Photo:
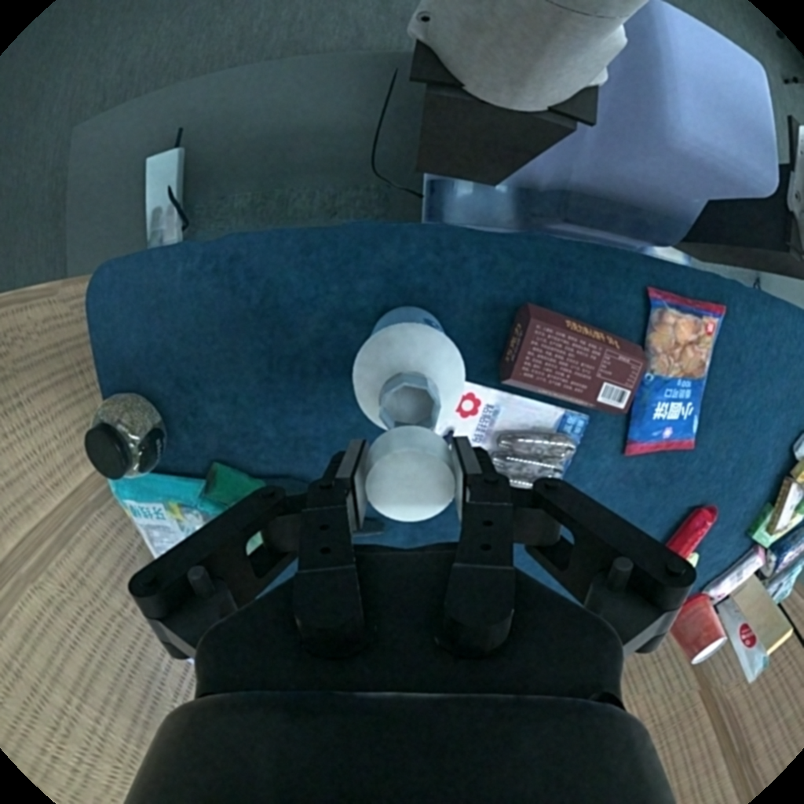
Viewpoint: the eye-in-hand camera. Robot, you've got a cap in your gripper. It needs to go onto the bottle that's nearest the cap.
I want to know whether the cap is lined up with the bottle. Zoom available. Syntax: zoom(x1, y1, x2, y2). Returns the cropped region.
zoom(320, 330, 530, 540)
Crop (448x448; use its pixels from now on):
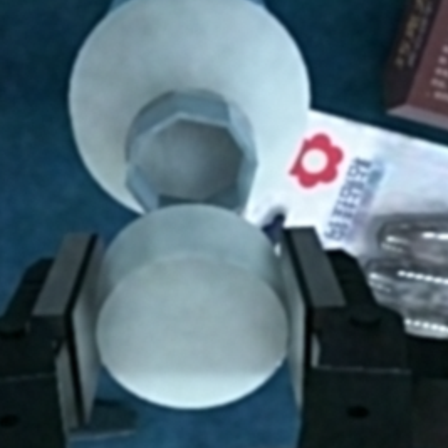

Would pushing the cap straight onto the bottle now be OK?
No. Move the cap 10 mm nearer to the camera. Then push it straight on.
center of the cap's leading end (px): (191, 284)
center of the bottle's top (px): (190, 174)
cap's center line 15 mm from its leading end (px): (192, 330)
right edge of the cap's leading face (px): (282, 282)
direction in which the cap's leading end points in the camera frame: [0.00, -0.41, 0.91]
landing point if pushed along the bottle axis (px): (190, 214)
